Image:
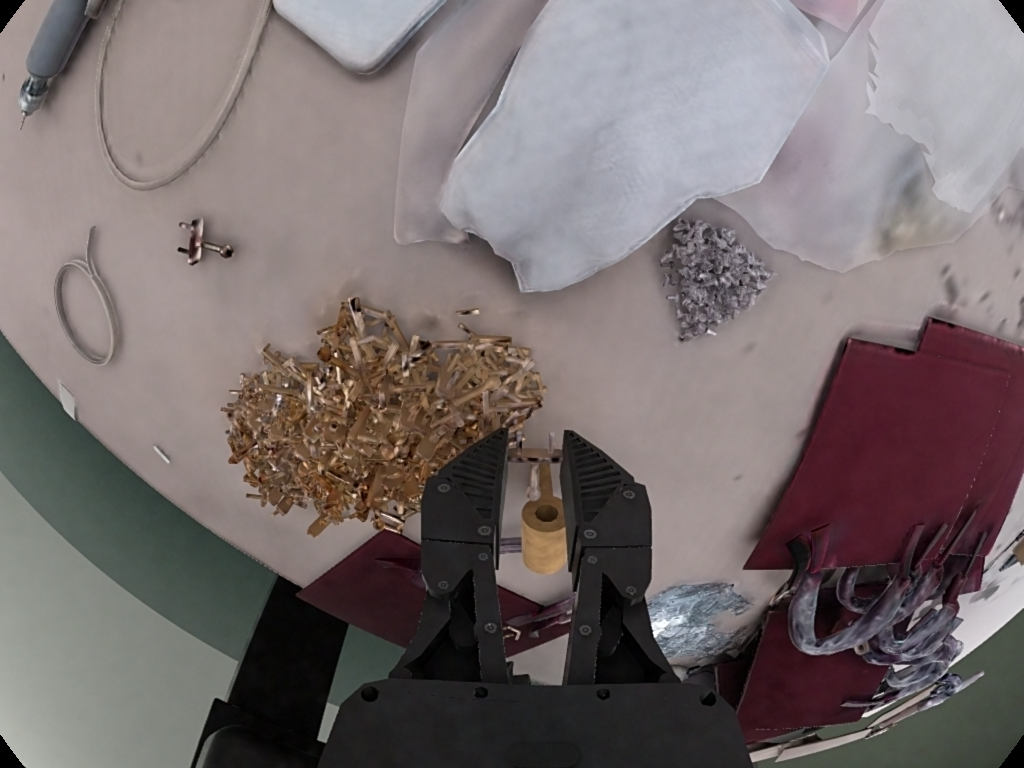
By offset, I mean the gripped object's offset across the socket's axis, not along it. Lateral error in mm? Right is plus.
-7 mm

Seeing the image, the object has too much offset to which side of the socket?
The left

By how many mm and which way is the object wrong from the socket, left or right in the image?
7 mm left

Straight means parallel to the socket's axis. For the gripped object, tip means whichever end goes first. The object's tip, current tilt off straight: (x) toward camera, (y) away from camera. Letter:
x

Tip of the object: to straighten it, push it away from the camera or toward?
Away

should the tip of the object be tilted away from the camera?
yes

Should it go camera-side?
Yes.

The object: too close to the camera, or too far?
Too far
